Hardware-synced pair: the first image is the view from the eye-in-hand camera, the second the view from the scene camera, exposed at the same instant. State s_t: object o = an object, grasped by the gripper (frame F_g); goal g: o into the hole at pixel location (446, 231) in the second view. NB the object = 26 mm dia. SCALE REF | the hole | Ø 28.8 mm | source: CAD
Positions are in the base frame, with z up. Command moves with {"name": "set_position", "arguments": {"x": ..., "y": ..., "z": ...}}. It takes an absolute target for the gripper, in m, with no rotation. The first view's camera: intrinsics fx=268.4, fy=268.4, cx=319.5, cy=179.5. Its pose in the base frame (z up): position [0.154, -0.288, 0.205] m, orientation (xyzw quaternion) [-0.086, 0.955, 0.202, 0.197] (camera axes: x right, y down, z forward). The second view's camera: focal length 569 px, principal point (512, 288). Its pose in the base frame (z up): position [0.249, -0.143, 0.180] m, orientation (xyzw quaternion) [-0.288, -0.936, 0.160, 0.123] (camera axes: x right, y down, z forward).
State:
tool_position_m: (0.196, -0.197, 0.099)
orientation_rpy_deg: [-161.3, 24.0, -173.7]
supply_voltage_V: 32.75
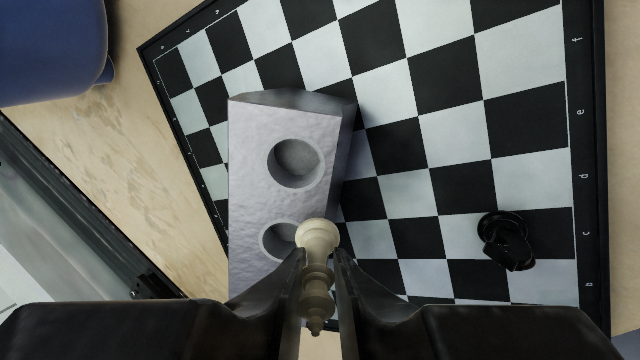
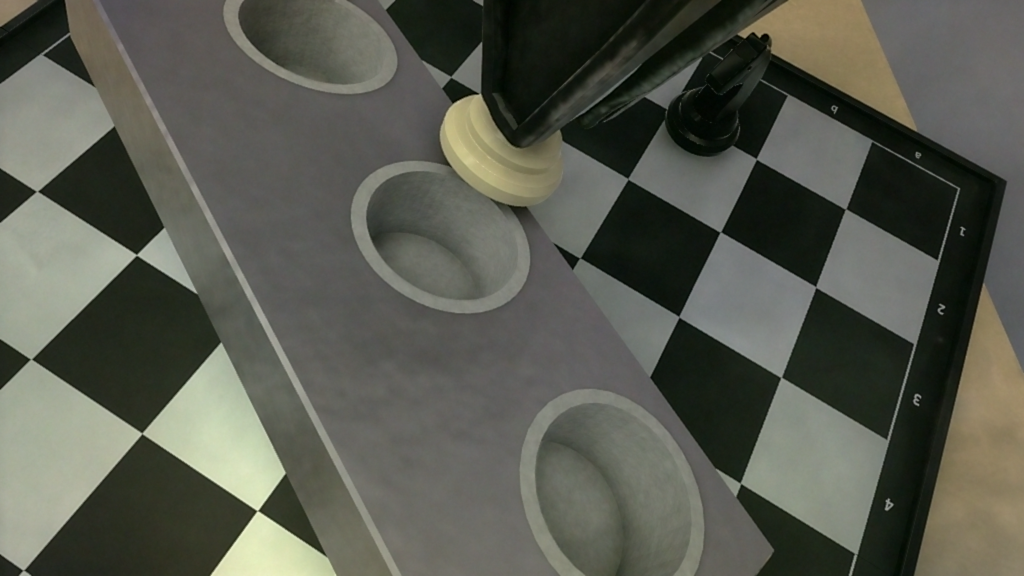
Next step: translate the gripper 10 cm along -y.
{"name": "set_position", "arguments": {"x": 0.196, "y": -0.297, "z": 0.099}}
